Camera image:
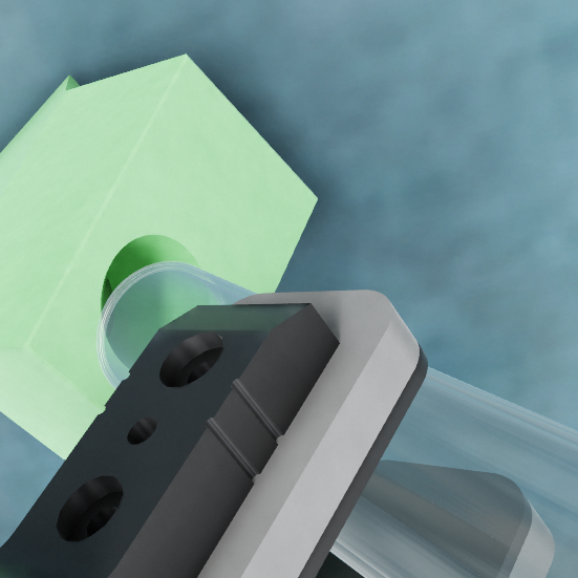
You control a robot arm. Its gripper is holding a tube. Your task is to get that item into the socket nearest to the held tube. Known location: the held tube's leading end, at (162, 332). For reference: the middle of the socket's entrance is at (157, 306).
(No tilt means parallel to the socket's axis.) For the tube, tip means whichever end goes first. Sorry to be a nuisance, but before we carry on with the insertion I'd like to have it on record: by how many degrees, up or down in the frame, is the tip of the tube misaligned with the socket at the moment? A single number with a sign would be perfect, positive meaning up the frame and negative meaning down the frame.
+15°

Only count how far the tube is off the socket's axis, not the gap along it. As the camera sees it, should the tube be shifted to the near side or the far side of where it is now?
the far side

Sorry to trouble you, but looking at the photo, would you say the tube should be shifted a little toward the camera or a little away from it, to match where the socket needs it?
away

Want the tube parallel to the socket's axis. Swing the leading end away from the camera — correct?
No

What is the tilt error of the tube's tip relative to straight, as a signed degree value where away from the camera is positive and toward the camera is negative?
+14°
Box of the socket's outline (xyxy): [100, 234, 209, 378]
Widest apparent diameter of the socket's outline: 144 px
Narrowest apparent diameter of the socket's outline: 108 px
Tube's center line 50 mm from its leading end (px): (403, 472)
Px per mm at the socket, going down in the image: 6.8
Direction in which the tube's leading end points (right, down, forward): [-0.35, -0.21, 0.92]
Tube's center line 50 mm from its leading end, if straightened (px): (503, 334)
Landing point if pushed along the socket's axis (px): (124, 332)
